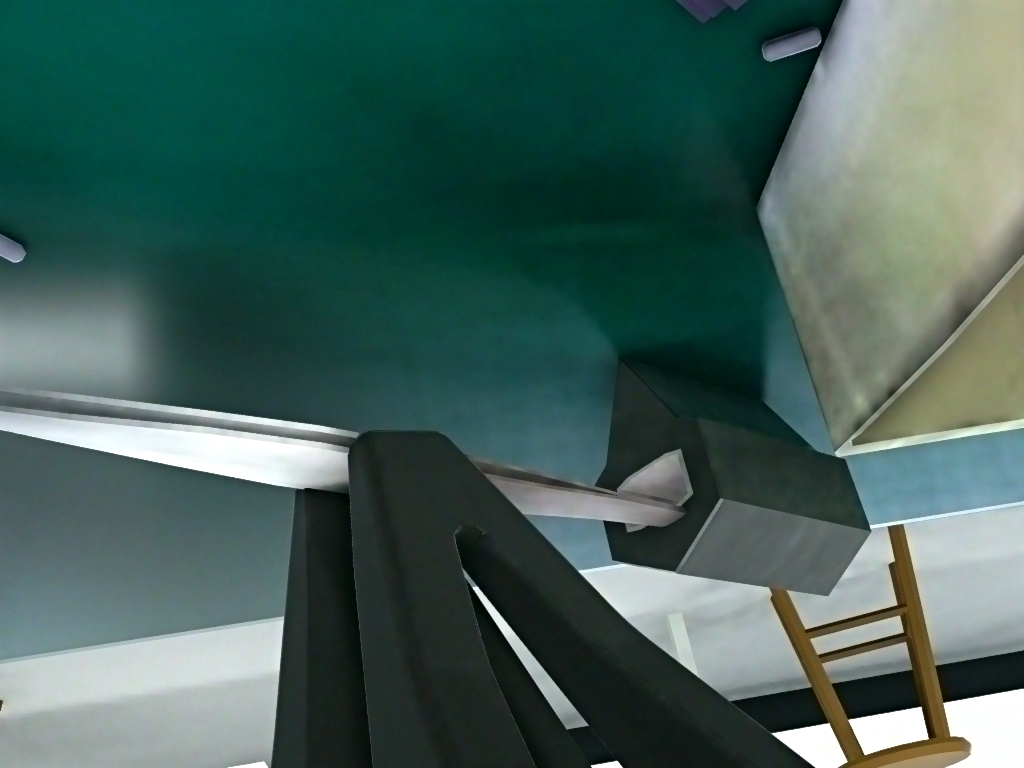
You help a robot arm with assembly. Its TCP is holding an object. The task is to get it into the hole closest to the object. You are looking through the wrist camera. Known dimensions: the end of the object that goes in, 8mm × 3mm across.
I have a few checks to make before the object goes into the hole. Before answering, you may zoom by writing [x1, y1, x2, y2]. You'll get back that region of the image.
[550, 410, 800, 660]
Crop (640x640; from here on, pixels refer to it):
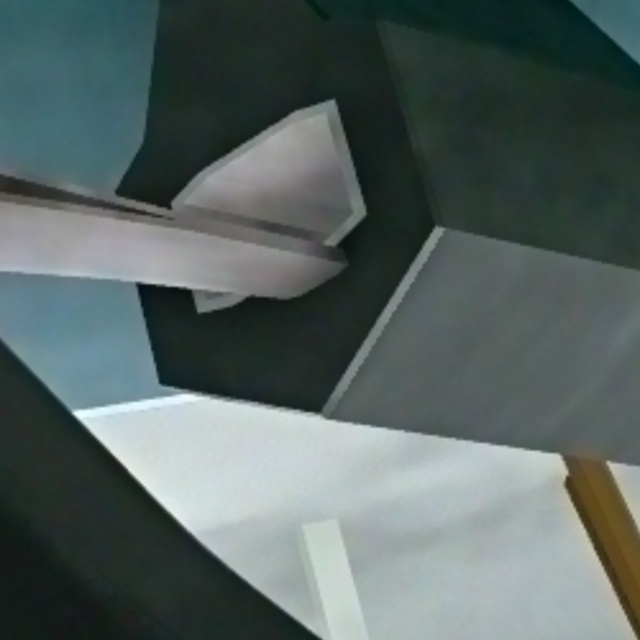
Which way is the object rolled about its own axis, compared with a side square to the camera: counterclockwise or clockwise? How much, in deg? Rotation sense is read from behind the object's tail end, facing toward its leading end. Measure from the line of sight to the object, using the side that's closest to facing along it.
33° counterclockwise
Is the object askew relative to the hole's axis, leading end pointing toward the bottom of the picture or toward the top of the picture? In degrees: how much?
1° up
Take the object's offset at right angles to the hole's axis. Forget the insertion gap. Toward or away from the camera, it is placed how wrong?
Too much toward the camera
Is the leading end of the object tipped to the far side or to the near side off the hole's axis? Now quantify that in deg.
7° to the far side
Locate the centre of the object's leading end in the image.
(314, 273)
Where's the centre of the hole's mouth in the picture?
(265, 207)
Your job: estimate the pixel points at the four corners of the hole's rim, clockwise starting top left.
(180, 194), (323, 103), (356, 222), (208, 309)
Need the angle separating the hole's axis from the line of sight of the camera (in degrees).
44
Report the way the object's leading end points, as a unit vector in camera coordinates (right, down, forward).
[0.69, 0.18, 0.70]
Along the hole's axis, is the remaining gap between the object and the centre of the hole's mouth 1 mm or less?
Yes
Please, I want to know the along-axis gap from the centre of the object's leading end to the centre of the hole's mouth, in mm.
0.3
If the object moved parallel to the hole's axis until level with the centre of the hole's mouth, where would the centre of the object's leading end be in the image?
(317, 274)
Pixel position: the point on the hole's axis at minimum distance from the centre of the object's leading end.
(261, 207)
